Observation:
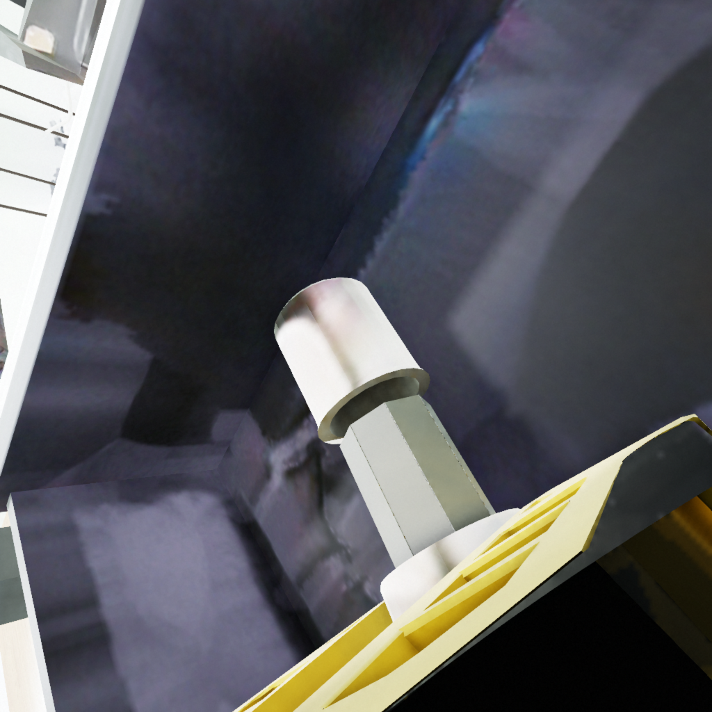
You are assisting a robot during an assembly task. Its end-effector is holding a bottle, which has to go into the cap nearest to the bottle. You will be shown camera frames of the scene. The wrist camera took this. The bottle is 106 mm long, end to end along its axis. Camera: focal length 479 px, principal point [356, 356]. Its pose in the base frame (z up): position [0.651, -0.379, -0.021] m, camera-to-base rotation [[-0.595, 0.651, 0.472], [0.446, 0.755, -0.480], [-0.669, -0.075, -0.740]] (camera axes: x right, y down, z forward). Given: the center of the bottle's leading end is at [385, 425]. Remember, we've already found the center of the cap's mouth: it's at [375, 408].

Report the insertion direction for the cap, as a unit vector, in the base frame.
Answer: [0.00, -1.00, 0.00]
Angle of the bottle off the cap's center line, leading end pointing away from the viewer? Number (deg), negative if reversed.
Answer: 3
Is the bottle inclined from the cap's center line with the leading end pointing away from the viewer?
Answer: yes
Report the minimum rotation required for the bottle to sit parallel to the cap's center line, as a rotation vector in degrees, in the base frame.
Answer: [-3, 0, -1]
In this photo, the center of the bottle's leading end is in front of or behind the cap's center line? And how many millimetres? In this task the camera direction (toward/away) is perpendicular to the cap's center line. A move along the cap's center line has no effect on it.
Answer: 4.5 mm in front
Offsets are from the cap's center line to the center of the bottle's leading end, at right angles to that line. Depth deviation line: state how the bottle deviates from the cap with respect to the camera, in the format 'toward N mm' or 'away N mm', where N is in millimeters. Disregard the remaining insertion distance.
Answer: toward 4.5 mm
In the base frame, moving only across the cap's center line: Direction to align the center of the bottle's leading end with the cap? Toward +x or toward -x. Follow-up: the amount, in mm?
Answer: 2.5 mm +x
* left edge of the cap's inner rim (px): [331, 433]
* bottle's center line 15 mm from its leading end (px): [427, 503]
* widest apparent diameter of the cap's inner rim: 101 px
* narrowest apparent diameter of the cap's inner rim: 39 px
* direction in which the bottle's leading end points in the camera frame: [-0.41, -0.74, 0.53]
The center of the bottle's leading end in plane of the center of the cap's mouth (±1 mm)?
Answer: no
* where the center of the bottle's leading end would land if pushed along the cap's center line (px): [371, 399]
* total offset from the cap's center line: 4.5 mm
